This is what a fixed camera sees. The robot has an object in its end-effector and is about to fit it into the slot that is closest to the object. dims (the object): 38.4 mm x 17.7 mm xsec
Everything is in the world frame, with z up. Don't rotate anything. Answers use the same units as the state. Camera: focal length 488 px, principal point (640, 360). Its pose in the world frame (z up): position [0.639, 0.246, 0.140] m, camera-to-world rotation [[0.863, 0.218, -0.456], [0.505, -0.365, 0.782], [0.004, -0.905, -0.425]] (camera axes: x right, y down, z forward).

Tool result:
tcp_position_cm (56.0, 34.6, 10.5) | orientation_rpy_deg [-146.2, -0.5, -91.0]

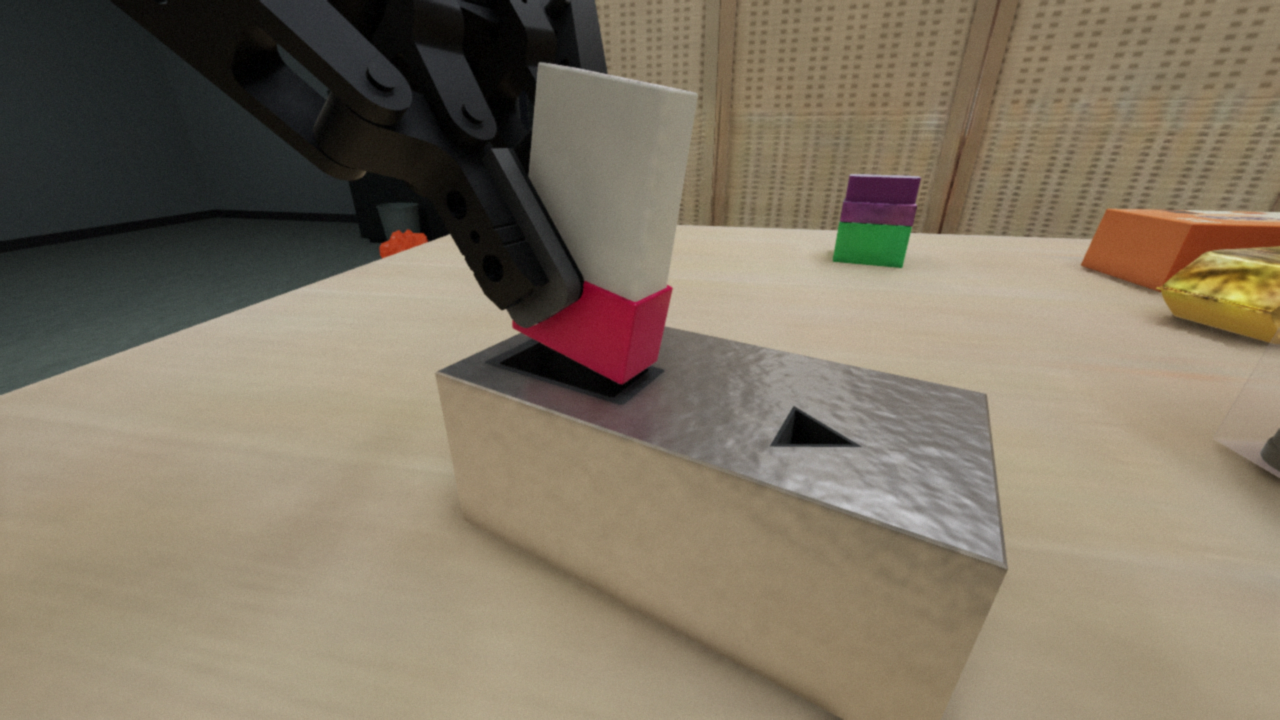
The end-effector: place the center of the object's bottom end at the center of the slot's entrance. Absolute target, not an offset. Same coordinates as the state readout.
(55.6, 34.6, 9.7)
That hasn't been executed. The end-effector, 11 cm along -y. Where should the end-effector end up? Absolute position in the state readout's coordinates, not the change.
(56.0, 23.6, 10.5)
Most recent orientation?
[-146.2, -0.5, -91.0]
